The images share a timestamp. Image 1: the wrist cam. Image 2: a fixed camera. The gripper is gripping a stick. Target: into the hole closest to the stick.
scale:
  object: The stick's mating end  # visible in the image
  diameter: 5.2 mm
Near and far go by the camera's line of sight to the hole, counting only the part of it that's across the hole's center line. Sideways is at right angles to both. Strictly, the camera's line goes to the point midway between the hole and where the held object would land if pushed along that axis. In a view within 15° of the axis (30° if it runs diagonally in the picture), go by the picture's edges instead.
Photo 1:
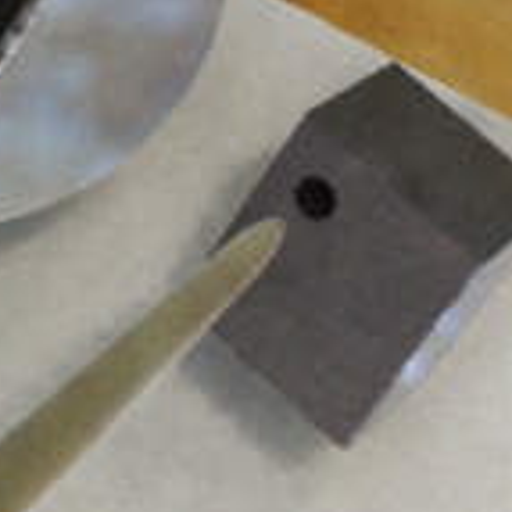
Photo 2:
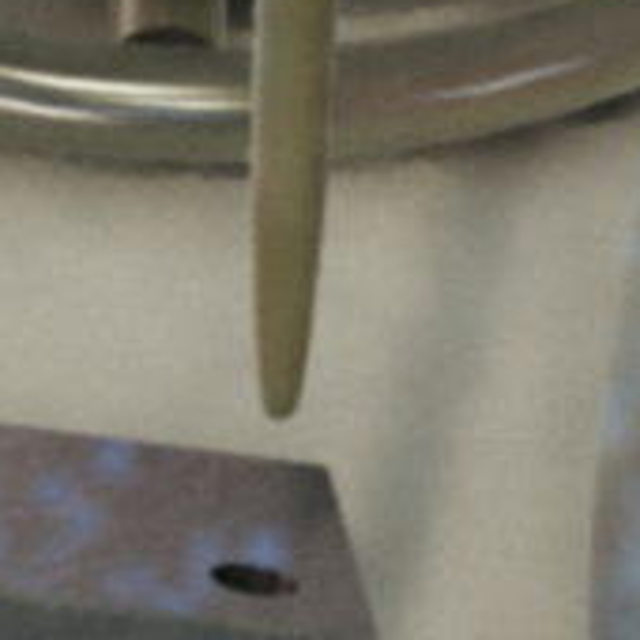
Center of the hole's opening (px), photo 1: [315, 198]
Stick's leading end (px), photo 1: [276, 226]
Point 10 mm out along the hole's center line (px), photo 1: [281, 220]
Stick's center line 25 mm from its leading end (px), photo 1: [241, 260]
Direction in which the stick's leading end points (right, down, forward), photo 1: [0.09, -0.03, 1.00]
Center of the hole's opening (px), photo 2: [254, 580]
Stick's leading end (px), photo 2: [279, 414]
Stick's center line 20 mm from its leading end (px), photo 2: [288, 179]
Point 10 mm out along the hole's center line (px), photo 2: [278, 445]
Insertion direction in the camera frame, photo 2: [-0.17, 0.94, 0.29]
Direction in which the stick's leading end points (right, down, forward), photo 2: [-0.04, 0.80, 0.59]
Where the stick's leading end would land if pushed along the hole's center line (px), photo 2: [249, 580]
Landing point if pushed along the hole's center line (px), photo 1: [318, 198]
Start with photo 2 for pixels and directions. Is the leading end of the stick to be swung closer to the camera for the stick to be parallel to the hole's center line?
Yes
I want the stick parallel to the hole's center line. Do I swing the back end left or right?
Right
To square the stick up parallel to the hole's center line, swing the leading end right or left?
Left
